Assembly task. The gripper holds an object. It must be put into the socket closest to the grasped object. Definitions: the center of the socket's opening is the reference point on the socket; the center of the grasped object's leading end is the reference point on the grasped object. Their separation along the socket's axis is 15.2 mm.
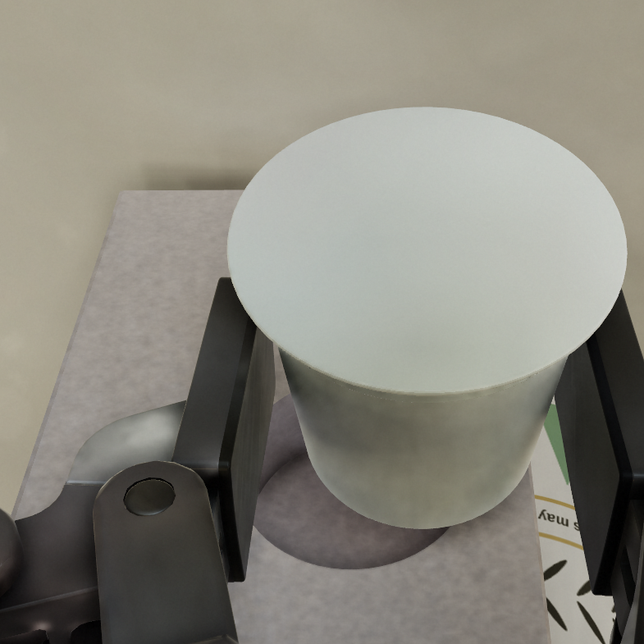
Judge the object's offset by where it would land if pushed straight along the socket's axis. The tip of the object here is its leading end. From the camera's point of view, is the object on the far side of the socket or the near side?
The near side
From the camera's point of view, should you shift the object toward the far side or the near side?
The far side
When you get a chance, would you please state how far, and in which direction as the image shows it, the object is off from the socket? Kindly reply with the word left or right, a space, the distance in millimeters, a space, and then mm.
right 11.2 mm
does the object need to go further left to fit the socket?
yes
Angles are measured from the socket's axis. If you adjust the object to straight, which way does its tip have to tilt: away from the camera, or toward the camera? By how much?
Toward the camera, 5.0 degrees
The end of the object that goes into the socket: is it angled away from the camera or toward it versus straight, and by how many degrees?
Away from the camera, 5.0°
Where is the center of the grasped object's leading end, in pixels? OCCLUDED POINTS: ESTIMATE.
x=419, y=425
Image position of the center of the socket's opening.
x=353, y=464
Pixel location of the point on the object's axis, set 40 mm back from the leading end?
x=424, y=255
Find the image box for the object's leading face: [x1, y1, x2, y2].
[304, 336, 534, 530]
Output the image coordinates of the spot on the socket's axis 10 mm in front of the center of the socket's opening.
x=351, y=429
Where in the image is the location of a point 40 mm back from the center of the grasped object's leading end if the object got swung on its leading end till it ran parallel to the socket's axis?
x=422, y=237
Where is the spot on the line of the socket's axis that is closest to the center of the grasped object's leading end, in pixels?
x=350, y=409
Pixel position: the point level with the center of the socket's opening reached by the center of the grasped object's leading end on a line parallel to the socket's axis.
x=418, y=480
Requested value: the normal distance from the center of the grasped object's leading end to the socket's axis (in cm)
1.17 cm
